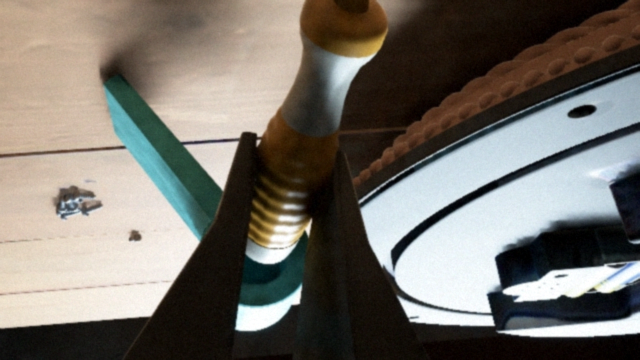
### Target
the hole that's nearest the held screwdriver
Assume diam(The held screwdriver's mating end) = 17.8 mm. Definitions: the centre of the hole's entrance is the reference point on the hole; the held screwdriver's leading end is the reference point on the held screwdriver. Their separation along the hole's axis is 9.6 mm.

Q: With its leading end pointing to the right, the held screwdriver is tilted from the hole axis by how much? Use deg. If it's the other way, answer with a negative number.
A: -3
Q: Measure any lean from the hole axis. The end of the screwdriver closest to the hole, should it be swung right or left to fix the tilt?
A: It should be swung right.
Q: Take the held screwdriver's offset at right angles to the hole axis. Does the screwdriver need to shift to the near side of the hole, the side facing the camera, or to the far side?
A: far
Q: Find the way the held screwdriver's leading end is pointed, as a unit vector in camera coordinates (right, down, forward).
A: [-0.27, 0.65, 0.71]
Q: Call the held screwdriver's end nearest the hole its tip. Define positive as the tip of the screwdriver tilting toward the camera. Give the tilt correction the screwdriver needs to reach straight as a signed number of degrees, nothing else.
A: -20
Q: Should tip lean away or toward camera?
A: away
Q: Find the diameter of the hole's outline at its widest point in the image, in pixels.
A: 68
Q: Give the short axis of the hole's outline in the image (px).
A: 64
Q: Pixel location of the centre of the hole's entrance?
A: (256, 251)
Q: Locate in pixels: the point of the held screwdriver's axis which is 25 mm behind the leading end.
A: (285, 185)
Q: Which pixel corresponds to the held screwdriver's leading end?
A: (263, 246)
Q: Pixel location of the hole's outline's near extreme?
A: (247, 283)
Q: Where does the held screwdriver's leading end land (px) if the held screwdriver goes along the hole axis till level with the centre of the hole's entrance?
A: (260, 257)
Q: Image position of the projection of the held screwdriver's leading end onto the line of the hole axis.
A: (258, 240)
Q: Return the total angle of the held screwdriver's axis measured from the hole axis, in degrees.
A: 20
